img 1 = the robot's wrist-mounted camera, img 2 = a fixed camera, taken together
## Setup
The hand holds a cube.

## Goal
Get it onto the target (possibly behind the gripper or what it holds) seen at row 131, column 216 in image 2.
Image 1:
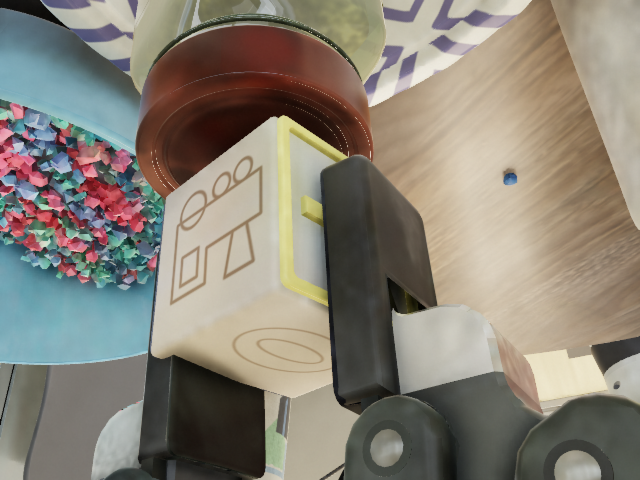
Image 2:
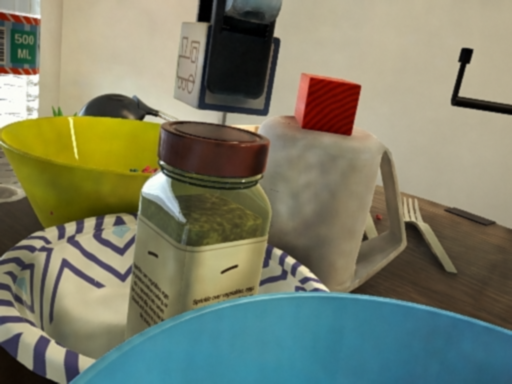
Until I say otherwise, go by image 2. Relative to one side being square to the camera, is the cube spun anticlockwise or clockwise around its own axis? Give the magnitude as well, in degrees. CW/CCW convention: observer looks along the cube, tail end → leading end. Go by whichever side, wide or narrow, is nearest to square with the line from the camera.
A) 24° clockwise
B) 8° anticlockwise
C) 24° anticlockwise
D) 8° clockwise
C

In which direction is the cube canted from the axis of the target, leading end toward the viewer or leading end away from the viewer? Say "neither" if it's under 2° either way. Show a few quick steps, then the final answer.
If it were straight, the cube would be seen about 83° from end-on
It's seen about 84° from end-on
Its tail end leans 84 - 83 = 1° away from the viewer, so its leading end points toward the viewer
Final answer: neither

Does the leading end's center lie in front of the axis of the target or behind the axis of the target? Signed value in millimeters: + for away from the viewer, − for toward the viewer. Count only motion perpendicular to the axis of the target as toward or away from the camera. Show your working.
Image 2: leading end at (218, 107), target at (216, 131)
Image 1: leading end at (284, 193), target at (256, 163)
Let g be the gap along the axis, d the offset away from image 2's camera, and s the offset to the right in image 2
s ≈ -0.2 mm
In image 2 it looks 9.7 mm out along the axis: 0.99 g + 0.17 d = 9.7
In image 1 it looks 4.9 mm across the axis (right is positive): 0.9 d + 0.43 s = 4.9
Solving: g = 8.8 mm, d = 5.5 mm
Final answer: 5.5

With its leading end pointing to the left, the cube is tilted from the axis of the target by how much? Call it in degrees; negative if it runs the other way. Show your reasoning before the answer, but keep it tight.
Leading end at (218, 107)
20 mm back along its center line: (226, 55)
If it were straight, that would be at (225, 55)
The difference has a component of 0.5 px to the right
At about 2.59 px/mm, that's 0.5 / 2.59 = 0.2 mm
Its tail end leans asin(0.2 / 20) = 1° that way, so its leading end points to the left
Final answer: 1
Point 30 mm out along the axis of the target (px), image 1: (253, 307)
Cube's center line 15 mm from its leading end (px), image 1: (285, 267)
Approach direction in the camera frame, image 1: [-0.04, -0.83, 0.55]
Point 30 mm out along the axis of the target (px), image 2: (226, 53)
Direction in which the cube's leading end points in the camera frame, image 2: [-0.16, 0.95, 0.27]
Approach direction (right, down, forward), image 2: [-0.15, 0.95, 0.28]
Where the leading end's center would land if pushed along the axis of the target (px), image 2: (215, 129)
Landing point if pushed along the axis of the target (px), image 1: (283, 155)
